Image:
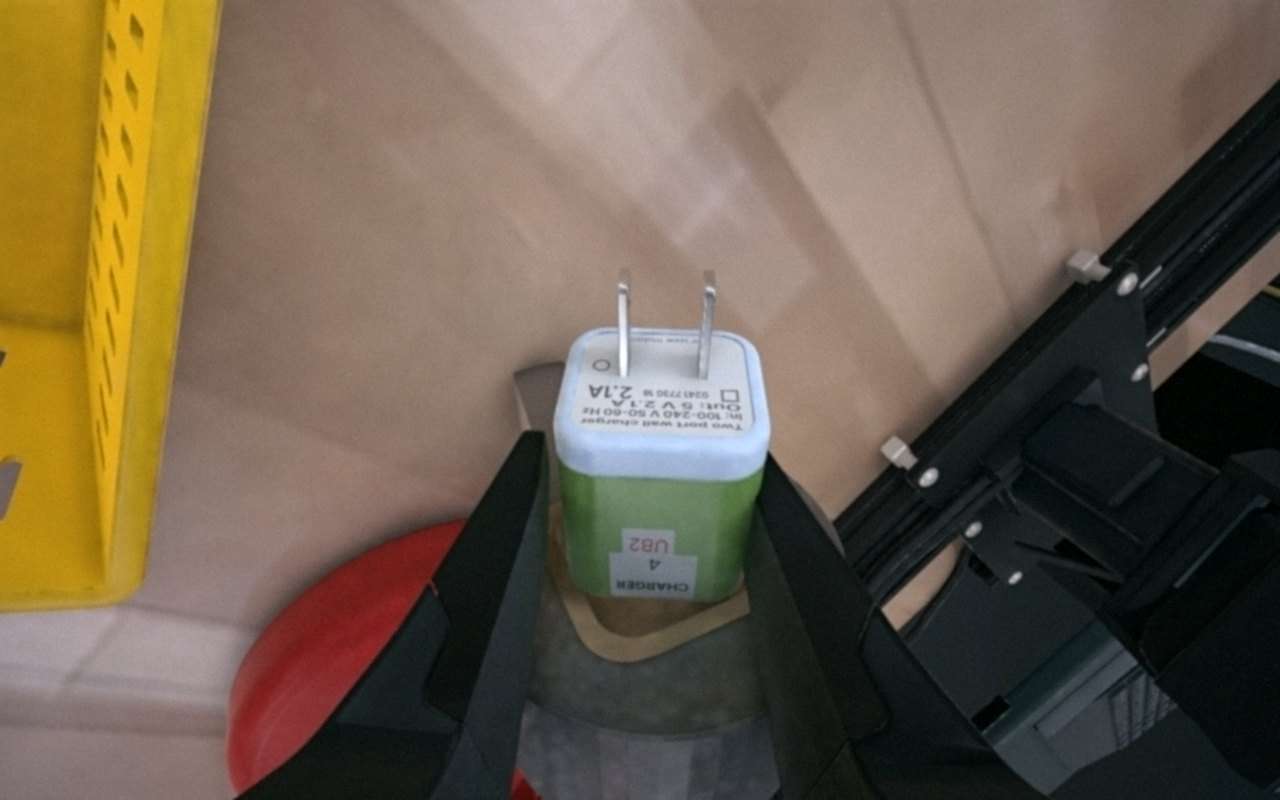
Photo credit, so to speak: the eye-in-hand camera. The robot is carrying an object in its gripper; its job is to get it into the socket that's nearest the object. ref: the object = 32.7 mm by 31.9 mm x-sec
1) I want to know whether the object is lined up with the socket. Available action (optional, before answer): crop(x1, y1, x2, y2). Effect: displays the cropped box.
crop(330, 150, 890, 710)
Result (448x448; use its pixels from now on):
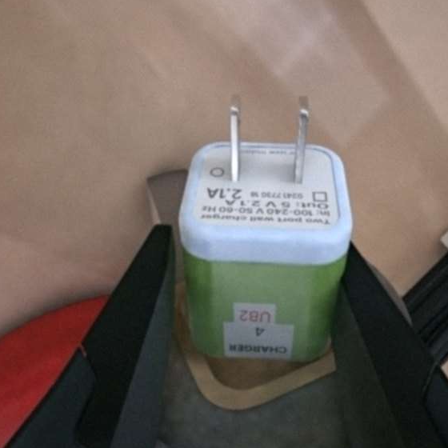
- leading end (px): (261, 308)
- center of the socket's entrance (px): (261, 317)
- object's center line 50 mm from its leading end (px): (268, 137)
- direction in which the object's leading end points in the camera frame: [-0.01, 0.78, 0.63]
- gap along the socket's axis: 3.6 mm
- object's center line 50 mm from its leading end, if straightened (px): (265, 131)
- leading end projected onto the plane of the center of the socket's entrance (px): (261, 317)
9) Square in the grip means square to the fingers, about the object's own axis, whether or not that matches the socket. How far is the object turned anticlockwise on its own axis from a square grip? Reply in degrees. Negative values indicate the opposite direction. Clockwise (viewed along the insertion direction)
-1
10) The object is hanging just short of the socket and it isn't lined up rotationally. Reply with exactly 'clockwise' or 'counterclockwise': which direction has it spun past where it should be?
clockwise
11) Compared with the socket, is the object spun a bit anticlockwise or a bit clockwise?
clockwise
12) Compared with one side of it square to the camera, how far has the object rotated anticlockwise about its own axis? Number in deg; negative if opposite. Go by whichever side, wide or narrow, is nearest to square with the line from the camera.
0
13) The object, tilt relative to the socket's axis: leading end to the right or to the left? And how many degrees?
left, 1 deg
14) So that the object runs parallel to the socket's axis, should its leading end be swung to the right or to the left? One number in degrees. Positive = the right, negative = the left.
1
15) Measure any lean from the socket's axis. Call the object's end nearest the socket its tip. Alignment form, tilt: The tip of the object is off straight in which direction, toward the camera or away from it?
The tip is off straight by 2° away from the camera.
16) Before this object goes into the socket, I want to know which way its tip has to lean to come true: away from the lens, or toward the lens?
Toward the lens
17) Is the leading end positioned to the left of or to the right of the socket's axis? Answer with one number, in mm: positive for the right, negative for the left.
0.1
